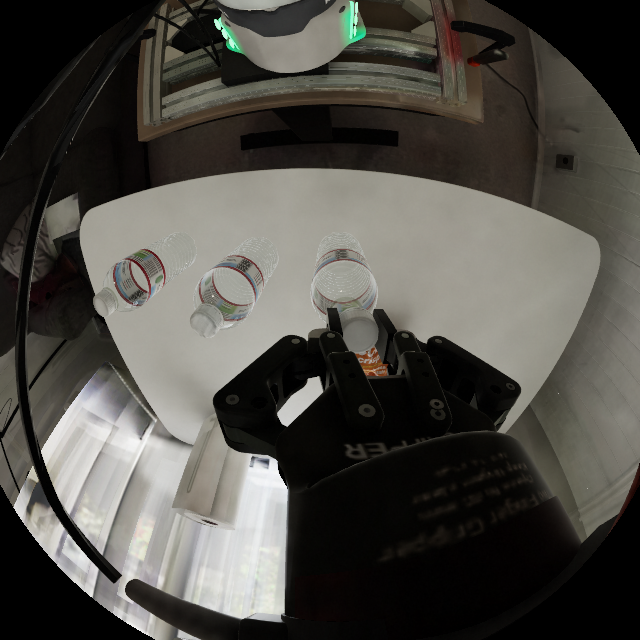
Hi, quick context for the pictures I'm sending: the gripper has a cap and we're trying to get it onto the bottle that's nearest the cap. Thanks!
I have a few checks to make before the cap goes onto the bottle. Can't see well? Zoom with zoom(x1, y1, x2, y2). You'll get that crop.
zoom(290, 230, 410, 350)
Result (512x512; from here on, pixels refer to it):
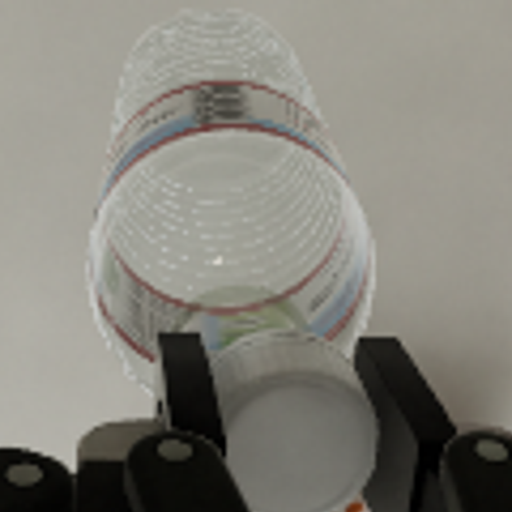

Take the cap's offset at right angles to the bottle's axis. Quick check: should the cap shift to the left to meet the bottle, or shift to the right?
It should shift to the left.

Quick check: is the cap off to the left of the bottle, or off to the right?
It's off to the right.

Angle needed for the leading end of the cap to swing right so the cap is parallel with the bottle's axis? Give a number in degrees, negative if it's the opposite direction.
4.8

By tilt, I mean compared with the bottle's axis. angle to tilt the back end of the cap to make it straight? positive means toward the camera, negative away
-5.6°

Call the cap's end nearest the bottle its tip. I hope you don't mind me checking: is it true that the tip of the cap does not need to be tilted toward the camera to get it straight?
No

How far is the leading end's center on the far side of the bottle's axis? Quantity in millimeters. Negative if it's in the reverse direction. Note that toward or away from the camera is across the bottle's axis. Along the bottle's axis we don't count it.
-10.0

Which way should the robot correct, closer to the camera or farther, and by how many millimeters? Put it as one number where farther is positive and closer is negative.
+10.0 mm
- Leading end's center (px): [277, 408]
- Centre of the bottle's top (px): [239, 356]
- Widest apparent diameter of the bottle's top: 153 px
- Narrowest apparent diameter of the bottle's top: 131 px
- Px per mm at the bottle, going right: 5.1
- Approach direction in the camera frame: [0.05, -0.53, 0.84]
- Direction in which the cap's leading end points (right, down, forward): [-0.02, -0.44, 0.90]
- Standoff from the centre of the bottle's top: 34.3 mm
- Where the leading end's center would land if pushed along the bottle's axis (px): [264, 308]
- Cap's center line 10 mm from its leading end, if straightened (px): [282, 445]
